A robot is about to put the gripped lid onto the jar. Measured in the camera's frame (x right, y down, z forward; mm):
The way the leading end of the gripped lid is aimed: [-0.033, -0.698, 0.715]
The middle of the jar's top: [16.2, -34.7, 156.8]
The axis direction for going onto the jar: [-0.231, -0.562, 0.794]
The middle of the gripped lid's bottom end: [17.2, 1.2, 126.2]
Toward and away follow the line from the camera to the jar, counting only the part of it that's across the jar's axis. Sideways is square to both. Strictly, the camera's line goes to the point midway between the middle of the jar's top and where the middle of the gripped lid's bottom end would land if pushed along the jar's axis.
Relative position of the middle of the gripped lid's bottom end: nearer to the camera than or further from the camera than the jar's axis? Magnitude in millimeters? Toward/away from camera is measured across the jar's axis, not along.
4.3 mm further

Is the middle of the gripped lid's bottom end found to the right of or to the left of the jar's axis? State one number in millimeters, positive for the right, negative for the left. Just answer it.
-14.5

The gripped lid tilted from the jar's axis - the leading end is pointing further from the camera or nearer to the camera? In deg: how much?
1 degree nearer

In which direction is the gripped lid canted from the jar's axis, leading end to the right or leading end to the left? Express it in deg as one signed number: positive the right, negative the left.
14
